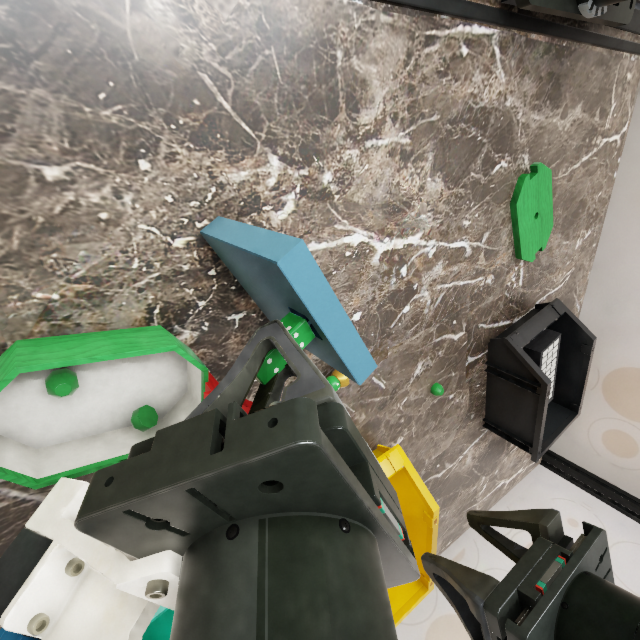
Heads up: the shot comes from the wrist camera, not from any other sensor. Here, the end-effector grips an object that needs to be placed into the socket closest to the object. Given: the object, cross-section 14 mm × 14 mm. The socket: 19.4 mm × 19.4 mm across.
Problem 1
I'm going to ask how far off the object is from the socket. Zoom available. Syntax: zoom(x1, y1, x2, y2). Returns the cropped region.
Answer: zoom(250, 290, 350, 390)
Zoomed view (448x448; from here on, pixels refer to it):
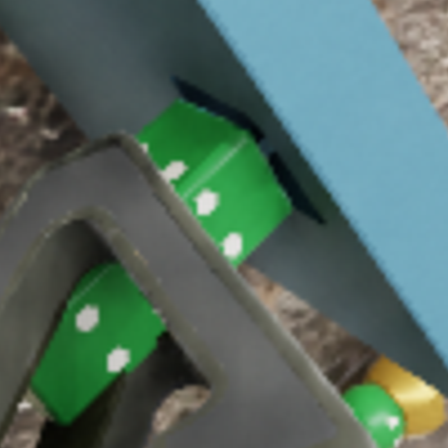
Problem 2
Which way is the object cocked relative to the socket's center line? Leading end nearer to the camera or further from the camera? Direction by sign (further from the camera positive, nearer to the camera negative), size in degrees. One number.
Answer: 6
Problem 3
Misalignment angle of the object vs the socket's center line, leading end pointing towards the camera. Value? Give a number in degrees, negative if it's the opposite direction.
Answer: -6
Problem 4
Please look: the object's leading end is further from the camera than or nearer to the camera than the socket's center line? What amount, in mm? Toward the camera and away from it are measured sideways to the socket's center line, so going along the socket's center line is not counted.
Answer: Can't tell exactly from this view: somewhere between 9.0 mm nearer and 1.0 mm further. I'd look again from closer, or from another side.
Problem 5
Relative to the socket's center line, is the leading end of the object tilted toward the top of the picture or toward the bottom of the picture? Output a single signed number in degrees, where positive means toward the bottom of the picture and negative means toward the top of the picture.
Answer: 1
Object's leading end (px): x=237, y=151
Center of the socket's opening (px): x=245, y=148
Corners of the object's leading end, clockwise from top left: x=175, y=92, x=250, y=125, x=299, y=211, x=226, y=175
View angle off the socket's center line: 78 degrees
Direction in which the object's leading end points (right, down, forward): [0.67, -0.66, 0.34]
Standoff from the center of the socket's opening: 1.6 mm
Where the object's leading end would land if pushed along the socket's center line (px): x=247, y=142
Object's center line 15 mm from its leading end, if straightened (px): x=144, y=243
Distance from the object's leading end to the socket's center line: 3.2 mm
